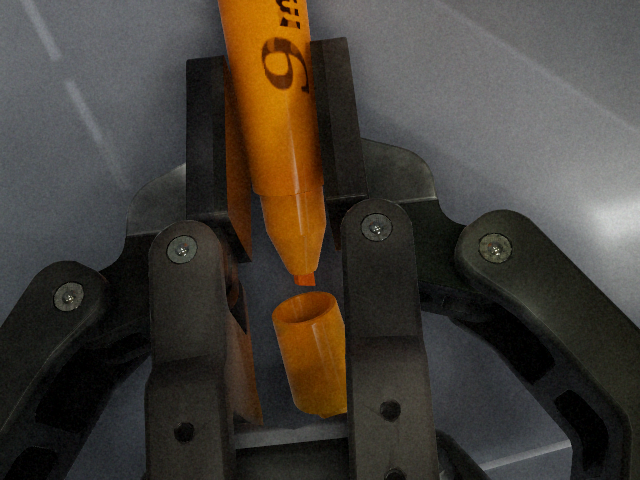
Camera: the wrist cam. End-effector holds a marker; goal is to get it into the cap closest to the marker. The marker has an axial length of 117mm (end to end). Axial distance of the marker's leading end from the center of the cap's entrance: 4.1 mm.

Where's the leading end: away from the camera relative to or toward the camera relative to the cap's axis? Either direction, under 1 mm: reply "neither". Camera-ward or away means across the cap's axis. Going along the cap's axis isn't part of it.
Away

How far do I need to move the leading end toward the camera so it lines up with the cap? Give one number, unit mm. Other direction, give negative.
2

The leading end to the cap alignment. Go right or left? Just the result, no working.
Left

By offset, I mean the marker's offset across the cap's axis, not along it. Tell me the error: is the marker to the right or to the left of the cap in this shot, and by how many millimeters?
To the right, 2 millimeters

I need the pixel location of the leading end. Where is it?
(307, 287)

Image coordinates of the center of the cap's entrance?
(303, 307)

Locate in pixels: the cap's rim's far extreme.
(300, 295)

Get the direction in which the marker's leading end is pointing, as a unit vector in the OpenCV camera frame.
[0.13, 0.92, 0.37]

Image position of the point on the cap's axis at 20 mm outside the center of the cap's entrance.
(281, 232)

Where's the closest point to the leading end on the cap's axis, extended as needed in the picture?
(299, 292)

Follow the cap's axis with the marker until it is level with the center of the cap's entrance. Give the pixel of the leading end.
(311, 302)
